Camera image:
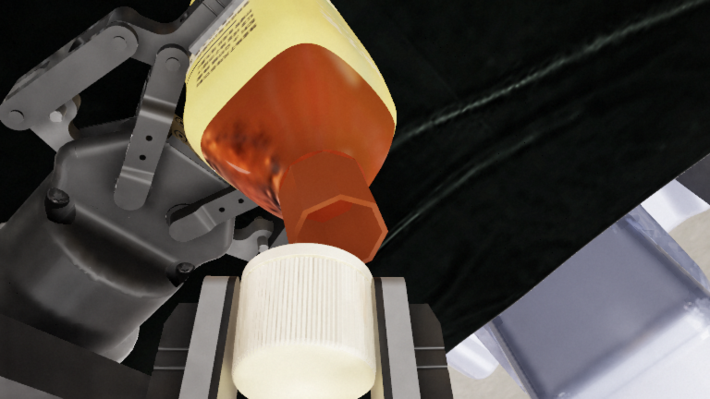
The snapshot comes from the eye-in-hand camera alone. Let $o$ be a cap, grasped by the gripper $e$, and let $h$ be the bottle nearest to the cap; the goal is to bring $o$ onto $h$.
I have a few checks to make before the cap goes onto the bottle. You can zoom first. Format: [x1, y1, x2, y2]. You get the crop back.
[150, 80, 430, 360]
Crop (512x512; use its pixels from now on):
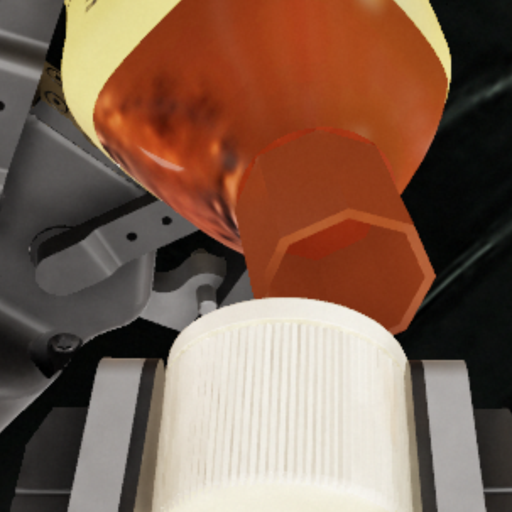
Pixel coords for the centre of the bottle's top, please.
(347, 286)
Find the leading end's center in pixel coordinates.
(290, 368)
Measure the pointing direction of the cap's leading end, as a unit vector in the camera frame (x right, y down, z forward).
[-0.03, -0.72, 0.70]
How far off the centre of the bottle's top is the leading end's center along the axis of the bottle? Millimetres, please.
7.2 mm
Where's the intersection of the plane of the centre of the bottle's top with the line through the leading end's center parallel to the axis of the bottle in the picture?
(281, 333)
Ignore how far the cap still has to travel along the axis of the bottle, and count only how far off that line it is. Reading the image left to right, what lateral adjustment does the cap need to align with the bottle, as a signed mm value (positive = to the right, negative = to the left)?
+10.2 mm
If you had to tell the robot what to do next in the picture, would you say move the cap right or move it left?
I'd say move it right.
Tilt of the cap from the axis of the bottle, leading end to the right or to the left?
right
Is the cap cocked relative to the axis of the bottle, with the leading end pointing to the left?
no
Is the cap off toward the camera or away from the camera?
away from the camera
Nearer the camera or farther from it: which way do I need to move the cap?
Nearer the camera.
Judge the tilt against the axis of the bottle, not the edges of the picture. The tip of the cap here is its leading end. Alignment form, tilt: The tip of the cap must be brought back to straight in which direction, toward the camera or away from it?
The tip must be brought back 9° away from the camera.
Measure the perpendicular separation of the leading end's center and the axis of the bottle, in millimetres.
11.0 mm
